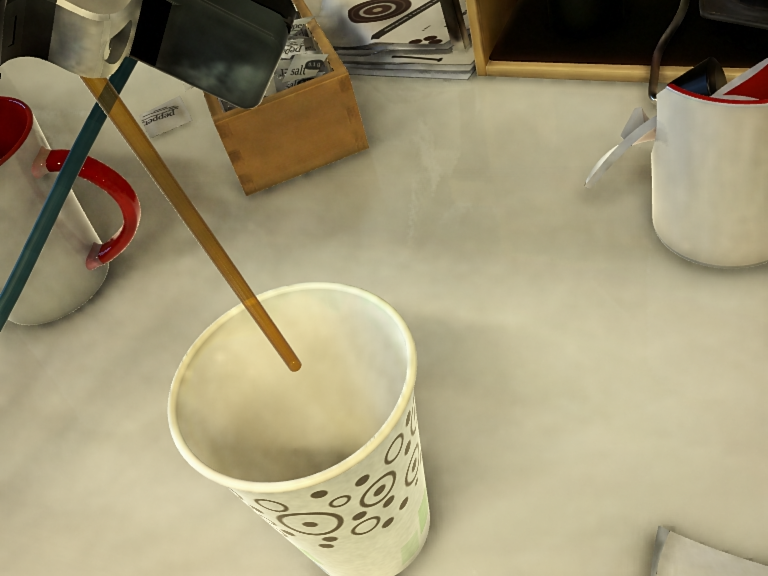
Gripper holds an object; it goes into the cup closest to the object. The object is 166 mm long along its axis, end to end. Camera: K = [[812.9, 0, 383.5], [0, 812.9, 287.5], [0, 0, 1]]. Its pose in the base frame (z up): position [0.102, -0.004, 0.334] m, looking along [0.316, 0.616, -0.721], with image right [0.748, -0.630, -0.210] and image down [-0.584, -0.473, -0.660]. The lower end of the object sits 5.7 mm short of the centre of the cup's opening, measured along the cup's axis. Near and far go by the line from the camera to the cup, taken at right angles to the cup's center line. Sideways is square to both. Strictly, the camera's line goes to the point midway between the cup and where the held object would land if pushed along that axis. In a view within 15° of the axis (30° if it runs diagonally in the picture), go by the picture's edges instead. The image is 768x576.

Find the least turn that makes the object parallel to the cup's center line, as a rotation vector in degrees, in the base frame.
[-3, 6, 0]
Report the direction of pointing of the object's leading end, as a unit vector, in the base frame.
[0.11, 0.05, -0.99]
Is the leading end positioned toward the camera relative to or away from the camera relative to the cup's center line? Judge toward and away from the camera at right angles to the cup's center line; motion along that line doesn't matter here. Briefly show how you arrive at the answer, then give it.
Leading end at [295, 366], cup at [289, 374]
Gap along the axis ≈ 5.7 mm
Pushed straight in, it lands at [300, 376]
Its miss has a component of 7.0 px toward the camera
Scale that way ≈ 2.19 px/mm
Offset = 7.0 / 2.19 = 3.2 mm
Final answer: toward
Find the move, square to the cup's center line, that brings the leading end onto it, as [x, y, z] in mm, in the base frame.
[-2.1, 3.9, 0.0]
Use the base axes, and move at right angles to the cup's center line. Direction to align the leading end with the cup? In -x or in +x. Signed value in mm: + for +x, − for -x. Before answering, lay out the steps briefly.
Move right ≈ -3.0 mm, along [0.97, -0.26, 0.00]
Move away from the camera ≈ 3.2 mm, along [0.26, 0.97, 0.00]
x: -3.0 × 0.97 + 3.2 × 0.26 = -2.1 mm
Final answer: -2.1
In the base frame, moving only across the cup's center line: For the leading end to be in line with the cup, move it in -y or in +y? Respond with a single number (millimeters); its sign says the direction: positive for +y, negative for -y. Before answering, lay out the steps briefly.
Move right ≈ -3.0 mm, along [0.97, -0.26, 0.00]
Move away from the camera ≈ 3.2 mm, along [0.26, 0.97, 0.00]
y: -3.0 × -0.26 + 3.2 × 0.97 = 3.9 mm
Final answer: +3.9
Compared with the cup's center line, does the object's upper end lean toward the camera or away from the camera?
toward
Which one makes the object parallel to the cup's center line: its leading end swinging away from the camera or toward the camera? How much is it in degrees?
5 degrees toward
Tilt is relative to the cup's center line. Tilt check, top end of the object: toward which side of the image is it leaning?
Left
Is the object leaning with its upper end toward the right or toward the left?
Its upper end is leaning toward the left.
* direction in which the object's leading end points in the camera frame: [0.26, 0.57, 0.78]
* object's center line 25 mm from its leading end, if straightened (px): [273, 320]
